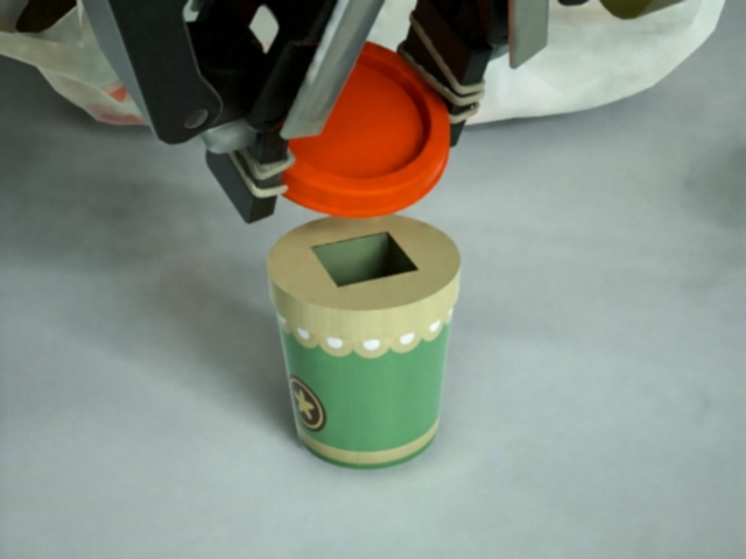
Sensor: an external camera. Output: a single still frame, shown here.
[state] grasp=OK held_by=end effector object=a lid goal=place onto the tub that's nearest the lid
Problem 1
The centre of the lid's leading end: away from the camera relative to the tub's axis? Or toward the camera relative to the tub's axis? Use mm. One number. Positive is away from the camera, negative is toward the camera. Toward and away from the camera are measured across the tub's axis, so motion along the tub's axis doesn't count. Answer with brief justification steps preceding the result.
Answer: Bottom at (342, 131), tub at (363, 258)
Gap along the axis ≈ 27.0 mm
Pushed straight on, it lands at (345, 230)
Its miss has a component of 28.6 px away from the camera
Scale that way ≈ 2.03 px/mm
Offset = 28.6 / 2.03 = 14.1 mm
=> 14.1

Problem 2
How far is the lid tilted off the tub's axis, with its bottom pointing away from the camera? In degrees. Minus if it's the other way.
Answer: 24

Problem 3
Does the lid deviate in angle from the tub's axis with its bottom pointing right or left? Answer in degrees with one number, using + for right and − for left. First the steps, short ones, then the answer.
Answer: Bottom at (342, 131)
10 mm back along its center line: (350, 103)
If it were straight, that would be at (341, 92)
The difference has a component of 8.6 px right
At about 4.3 px/mm, that's 8.6 / 4.3 = 2.0 mm
Its upper end leans asin(2.0 / 10) = 12° that way, so its bottom points left
=> -12

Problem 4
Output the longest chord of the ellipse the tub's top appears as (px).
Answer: 192 px

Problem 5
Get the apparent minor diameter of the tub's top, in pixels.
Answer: 97 px

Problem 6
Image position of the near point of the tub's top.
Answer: (365, 310)

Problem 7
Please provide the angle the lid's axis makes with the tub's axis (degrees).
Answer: 27 deg
